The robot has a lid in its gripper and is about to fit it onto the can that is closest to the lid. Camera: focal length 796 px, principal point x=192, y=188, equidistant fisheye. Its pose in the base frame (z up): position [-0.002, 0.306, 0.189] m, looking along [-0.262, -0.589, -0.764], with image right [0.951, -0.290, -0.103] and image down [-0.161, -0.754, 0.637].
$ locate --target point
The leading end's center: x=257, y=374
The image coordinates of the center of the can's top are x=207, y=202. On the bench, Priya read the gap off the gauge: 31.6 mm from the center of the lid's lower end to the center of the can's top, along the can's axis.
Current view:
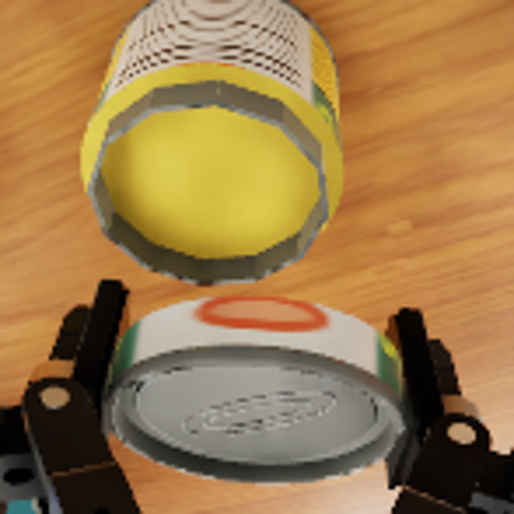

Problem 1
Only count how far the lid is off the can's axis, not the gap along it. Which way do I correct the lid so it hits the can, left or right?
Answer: left

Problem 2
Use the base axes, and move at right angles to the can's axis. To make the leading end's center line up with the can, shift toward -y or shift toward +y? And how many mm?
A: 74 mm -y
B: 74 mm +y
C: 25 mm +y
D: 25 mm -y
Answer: C

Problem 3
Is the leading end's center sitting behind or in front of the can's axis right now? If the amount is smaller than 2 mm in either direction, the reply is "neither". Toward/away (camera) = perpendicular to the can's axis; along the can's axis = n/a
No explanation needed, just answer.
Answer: behind

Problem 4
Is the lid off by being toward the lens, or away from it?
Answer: Away from the lens, 21 mm.

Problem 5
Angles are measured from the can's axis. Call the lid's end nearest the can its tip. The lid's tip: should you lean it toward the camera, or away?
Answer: away

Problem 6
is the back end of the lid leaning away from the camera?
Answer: yes

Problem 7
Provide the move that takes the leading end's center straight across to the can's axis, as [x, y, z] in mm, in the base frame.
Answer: [-7.4, 24.5, 0.0]

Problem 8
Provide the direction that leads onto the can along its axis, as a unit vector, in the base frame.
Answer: [0.00, 0.00, -1.00]

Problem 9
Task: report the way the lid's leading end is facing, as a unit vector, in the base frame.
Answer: [0.05, 0.15, -0.99]

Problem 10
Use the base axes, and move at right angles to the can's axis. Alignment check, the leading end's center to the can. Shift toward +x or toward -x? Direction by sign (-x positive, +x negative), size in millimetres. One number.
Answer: 7
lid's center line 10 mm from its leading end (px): x=254, y=415
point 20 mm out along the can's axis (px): x=198, y=264
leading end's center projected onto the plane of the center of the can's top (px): x=263, y=272
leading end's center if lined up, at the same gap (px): x=193, y=305
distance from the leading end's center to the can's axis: 26 mm
